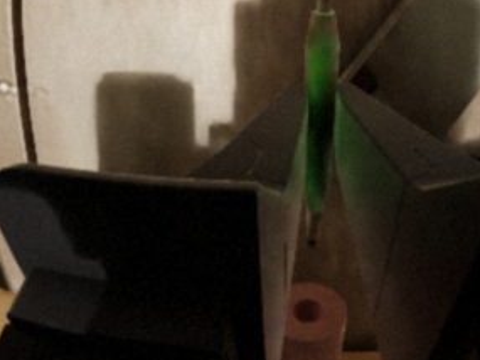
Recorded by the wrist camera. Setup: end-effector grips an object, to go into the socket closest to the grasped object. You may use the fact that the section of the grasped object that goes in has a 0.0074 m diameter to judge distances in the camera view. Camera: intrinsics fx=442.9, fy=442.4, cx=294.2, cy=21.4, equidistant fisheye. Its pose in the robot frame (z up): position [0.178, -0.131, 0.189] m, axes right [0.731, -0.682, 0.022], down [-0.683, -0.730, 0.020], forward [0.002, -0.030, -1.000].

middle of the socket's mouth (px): (307, 310)
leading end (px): (312, 244)
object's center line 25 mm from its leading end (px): (316, 178)
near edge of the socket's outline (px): (307, 322)
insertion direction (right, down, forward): [-0.01, 0.95, 0.30]
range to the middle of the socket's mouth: 15.9 cm
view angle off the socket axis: 35°
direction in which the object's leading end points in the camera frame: [-0.02, 0.96, 0.27]
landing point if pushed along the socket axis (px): (309, 305)
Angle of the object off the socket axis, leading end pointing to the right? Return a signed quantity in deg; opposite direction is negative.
-1
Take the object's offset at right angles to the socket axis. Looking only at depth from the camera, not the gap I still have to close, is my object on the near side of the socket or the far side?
It's on the far side.
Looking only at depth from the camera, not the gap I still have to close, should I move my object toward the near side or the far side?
Toward the near side.
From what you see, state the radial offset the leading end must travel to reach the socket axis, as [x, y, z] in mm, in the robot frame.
[-0.9, 0.0, 2.2]
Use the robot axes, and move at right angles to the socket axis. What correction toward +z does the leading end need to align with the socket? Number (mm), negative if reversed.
2.2
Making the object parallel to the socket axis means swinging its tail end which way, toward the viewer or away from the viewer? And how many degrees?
1° toward
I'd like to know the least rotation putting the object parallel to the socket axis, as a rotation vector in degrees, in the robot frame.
[1, -1, 1]
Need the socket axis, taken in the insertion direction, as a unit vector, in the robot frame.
[-0.66, -0.70, -0.28]
